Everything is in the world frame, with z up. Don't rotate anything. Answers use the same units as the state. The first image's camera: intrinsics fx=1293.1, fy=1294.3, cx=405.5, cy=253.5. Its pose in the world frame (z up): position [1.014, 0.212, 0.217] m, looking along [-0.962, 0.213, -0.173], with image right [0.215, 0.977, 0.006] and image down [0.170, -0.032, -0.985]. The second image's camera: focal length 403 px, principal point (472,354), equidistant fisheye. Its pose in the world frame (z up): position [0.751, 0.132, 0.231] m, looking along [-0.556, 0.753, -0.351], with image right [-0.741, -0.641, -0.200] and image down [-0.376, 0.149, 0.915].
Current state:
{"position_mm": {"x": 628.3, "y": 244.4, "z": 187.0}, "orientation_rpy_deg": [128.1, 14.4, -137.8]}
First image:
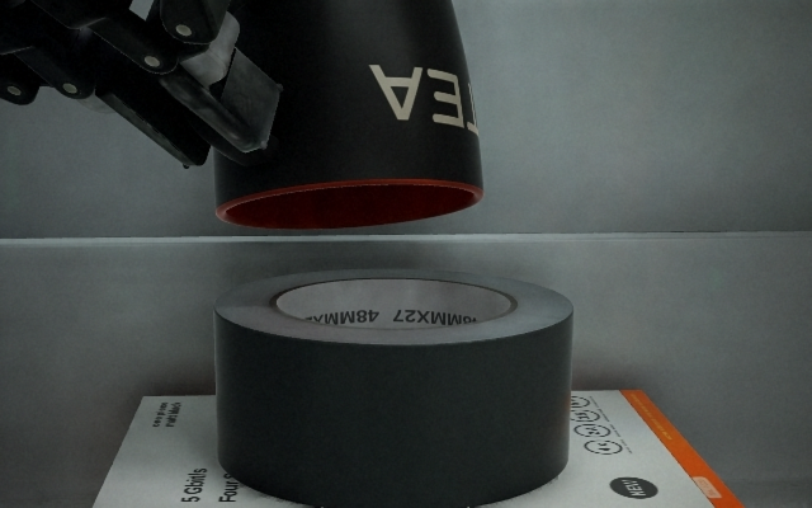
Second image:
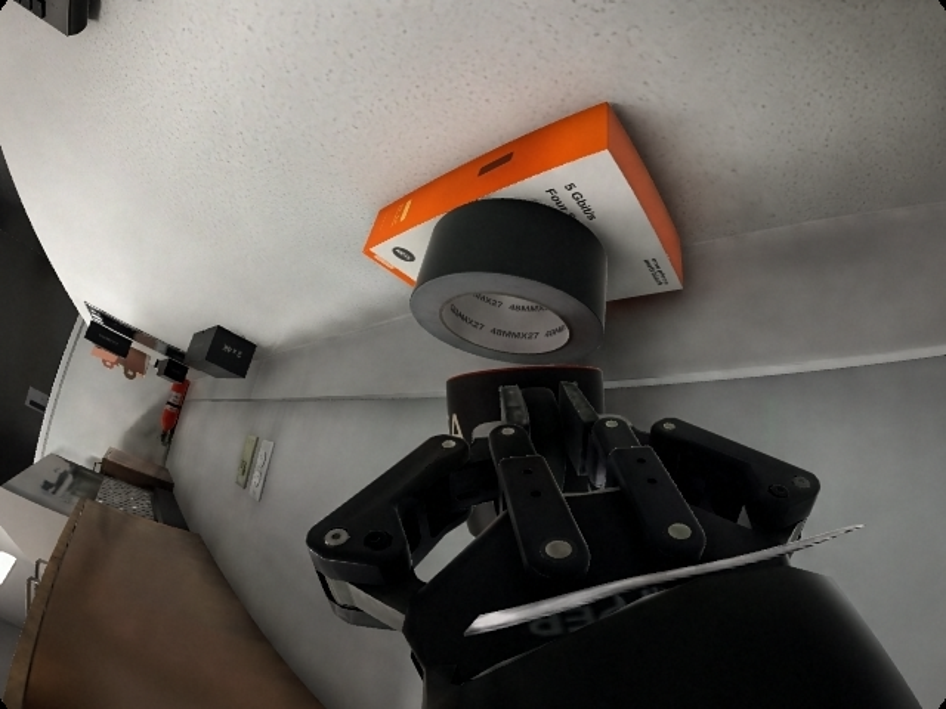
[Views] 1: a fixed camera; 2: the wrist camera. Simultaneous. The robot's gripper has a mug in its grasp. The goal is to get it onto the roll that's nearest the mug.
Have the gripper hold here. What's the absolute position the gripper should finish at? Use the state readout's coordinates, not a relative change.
{"x": 628.3, "y": 244.4, "z": 187.0}
